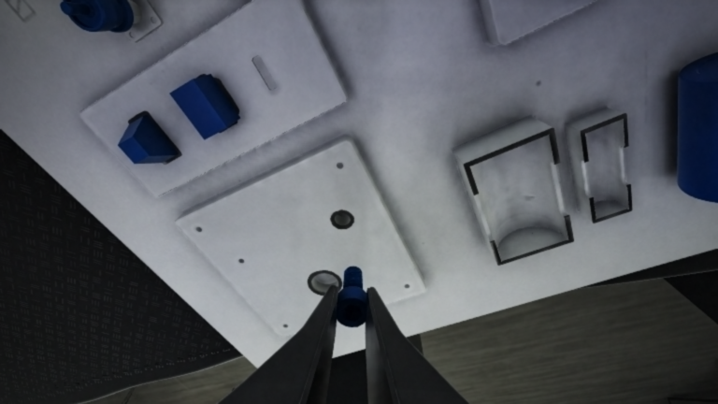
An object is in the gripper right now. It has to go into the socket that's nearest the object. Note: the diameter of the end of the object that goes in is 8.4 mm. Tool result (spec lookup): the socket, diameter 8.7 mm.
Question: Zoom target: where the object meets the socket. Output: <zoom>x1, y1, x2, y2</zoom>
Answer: <zoom>290, 190, 450, 350</zoom>
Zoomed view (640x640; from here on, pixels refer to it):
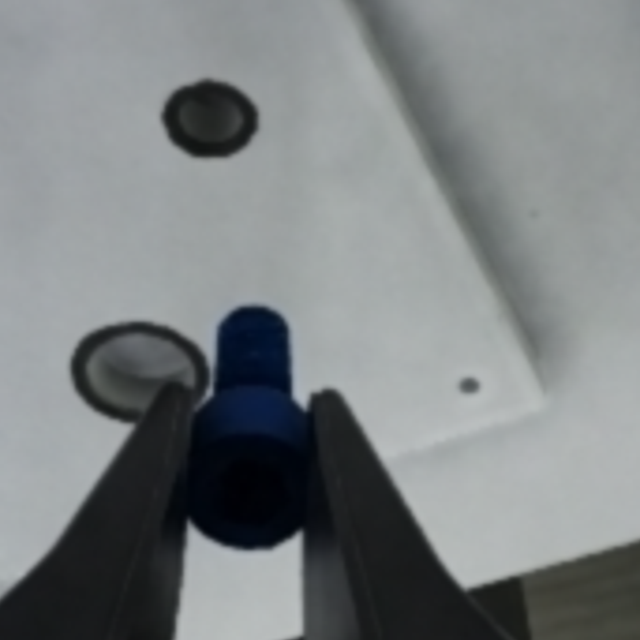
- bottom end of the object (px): [253, 335]
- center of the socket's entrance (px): [210, 120]
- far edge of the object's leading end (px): [250, 367]
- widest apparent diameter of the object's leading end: 73 px
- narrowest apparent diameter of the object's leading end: 64 px
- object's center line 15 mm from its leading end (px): [250, 411]
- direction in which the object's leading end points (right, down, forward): [0.00, -0.29, 0.96]
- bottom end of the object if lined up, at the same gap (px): [187, 295]
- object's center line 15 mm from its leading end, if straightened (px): [247, 437]
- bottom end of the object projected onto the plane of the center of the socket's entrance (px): [263, 155]
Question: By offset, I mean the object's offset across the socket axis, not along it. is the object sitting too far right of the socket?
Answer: yes
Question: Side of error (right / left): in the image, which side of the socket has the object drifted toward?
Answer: Right
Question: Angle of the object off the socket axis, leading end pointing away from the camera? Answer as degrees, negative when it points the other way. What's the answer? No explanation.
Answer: 13
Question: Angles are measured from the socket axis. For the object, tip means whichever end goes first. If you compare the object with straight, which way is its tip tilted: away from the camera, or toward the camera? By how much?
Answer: Away from the camera, 13 degrees
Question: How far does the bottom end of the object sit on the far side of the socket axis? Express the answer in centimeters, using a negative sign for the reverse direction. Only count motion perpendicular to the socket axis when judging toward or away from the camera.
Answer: 0.50
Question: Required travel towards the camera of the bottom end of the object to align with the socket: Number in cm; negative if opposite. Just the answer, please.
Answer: 0.50
